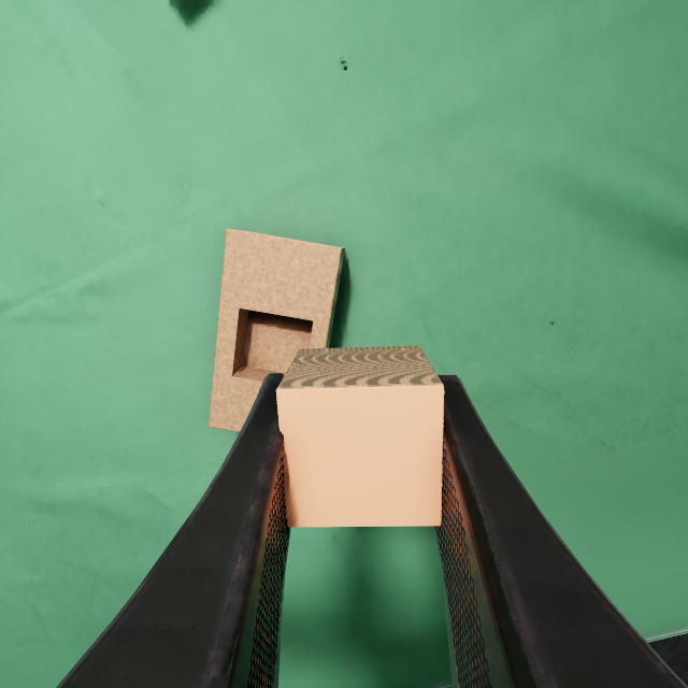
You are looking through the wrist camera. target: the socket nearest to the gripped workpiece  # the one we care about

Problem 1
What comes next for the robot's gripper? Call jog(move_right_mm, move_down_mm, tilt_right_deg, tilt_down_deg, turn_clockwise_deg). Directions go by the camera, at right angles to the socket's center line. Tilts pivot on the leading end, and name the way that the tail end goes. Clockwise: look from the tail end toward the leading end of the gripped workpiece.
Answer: jog(-42.6, 8.2, 0, 0, 12)

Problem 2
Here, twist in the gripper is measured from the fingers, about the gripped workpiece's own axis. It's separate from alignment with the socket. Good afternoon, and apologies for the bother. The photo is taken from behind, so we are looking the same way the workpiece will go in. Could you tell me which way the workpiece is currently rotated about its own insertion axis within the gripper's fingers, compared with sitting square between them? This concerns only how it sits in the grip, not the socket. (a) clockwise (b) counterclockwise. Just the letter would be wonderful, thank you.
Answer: b

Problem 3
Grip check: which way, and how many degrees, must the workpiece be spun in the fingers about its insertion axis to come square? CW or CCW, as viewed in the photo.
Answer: CW 2°

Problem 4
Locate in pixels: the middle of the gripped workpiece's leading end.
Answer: [360, 401]

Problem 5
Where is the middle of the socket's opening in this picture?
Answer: [271, 349]

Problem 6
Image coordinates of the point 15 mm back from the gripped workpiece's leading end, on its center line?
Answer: [361, 426]

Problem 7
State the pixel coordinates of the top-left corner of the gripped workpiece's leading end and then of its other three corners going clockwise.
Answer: [298, 348], [420, 344], [419, 451], [306, 453]

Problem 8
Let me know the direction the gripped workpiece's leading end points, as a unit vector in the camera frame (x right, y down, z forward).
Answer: [0.04, -0.24, 0.97]

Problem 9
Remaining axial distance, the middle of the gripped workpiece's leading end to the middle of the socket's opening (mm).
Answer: 84 mm

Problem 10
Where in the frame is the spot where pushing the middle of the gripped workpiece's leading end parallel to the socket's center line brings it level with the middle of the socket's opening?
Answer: [361, 333]

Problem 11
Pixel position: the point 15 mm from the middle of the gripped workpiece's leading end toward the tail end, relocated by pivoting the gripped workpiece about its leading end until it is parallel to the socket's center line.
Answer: [360, 426]
